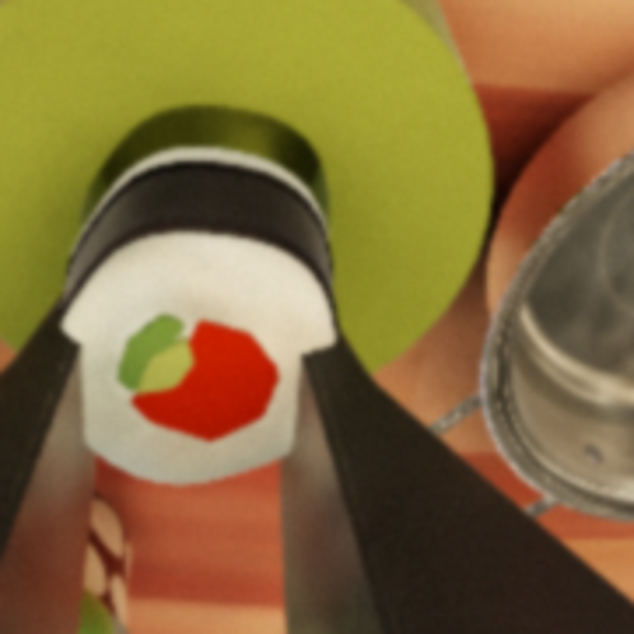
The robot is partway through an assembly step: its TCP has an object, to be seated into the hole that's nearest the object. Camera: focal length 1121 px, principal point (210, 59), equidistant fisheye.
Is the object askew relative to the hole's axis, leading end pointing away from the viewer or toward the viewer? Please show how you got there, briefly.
If it were straight, the object would be seen about 37° from end-on
It's seen about 25° from end-on
Its back end leans 37 - 25 = 12° toward the viewer, so its leading end points away from the viewer
Answer: away
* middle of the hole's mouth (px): (205, 211)
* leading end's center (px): (200, 259)
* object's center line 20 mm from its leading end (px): (194, 330)
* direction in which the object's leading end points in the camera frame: [0.02, -0.26, 0.97]
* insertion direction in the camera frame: [0.02, -0.44, 0.90]
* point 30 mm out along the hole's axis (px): (199, 349)
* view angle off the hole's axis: 34°
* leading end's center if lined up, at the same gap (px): (203, 260)
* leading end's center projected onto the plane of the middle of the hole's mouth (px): (202, 210)
